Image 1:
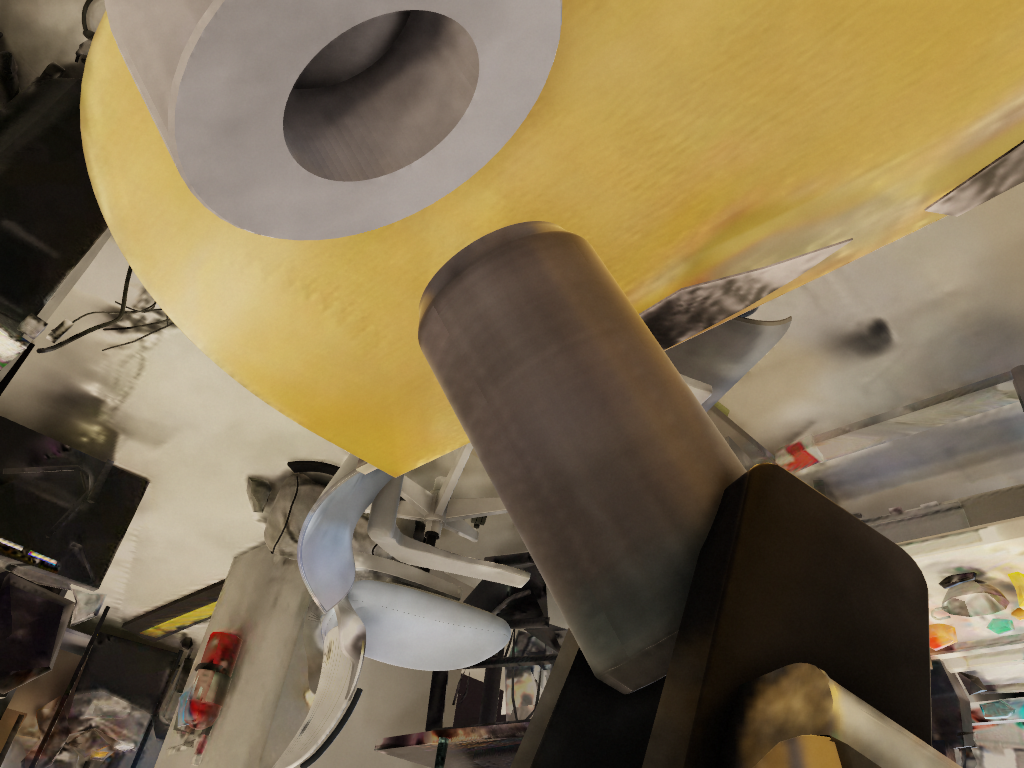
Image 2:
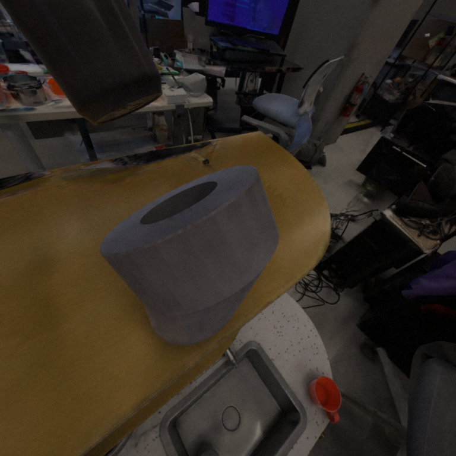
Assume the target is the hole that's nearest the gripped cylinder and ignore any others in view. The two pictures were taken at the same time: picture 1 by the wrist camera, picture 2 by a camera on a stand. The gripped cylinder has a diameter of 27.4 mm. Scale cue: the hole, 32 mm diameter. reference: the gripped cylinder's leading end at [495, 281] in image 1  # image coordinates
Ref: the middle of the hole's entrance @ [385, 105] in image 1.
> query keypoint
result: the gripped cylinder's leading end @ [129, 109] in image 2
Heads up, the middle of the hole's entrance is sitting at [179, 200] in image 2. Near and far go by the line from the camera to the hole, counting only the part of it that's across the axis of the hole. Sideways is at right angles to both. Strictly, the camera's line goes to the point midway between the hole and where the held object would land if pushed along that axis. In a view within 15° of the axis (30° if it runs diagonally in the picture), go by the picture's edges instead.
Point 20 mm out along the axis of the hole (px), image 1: [448, 205]
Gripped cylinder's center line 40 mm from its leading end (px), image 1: [647, 532]
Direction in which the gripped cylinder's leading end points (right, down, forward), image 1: [-0.47, -0.81, 0.37]
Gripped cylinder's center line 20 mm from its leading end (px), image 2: [83, 30]
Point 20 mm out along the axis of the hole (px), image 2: [149, 149]
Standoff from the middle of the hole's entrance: 32.8 mm
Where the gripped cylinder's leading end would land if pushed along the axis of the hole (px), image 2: [179, 199]
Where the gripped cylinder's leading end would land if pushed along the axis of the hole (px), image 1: [391, 112]

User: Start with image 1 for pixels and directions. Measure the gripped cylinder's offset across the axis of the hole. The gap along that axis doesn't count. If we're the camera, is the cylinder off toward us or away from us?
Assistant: away from us

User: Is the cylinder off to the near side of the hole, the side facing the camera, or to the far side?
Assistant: far

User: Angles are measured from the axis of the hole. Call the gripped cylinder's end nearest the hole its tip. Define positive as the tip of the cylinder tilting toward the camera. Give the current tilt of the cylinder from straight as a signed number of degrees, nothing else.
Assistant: -5

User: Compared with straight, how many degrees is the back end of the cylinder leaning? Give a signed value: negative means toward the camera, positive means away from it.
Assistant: -5°

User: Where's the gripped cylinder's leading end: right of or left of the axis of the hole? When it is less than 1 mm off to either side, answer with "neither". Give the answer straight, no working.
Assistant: neither

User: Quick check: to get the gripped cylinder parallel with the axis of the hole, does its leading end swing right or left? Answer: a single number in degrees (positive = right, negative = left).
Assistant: 0

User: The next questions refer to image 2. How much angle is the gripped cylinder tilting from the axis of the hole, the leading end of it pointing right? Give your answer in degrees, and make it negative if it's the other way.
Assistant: 1

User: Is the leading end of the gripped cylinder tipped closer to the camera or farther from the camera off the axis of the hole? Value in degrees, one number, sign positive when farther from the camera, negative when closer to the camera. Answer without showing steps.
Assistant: 5

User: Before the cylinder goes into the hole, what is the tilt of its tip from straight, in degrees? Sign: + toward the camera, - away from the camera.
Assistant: -5°
